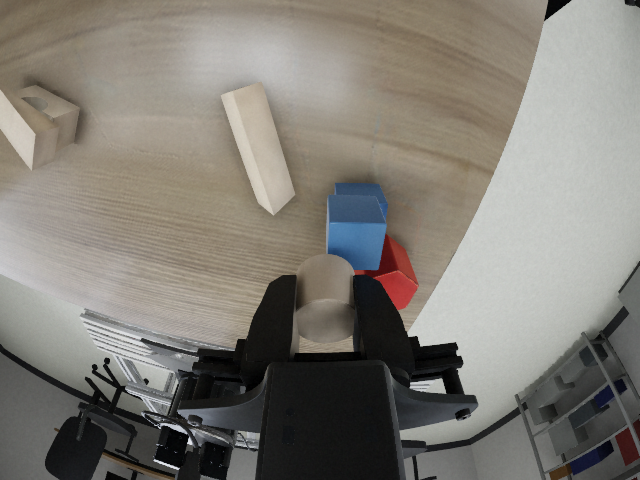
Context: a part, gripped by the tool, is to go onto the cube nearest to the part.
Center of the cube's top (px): (355, 248)
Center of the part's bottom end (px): (325, 276)
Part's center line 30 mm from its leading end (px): (326, 322)
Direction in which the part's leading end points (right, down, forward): [0.00, -0.55, 0.84]
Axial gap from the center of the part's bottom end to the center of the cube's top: 4.5 mm
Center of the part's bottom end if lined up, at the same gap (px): (356, 253)
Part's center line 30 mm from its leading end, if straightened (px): (326, 323)
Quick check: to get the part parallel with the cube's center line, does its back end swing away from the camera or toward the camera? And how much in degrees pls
Away, 1 deg
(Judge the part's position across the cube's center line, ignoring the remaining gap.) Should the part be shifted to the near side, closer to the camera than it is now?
Yes
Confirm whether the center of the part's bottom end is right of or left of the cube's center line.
Left
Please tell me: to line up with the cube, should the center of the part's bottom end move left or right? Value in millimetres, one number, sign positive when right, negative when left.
16.0
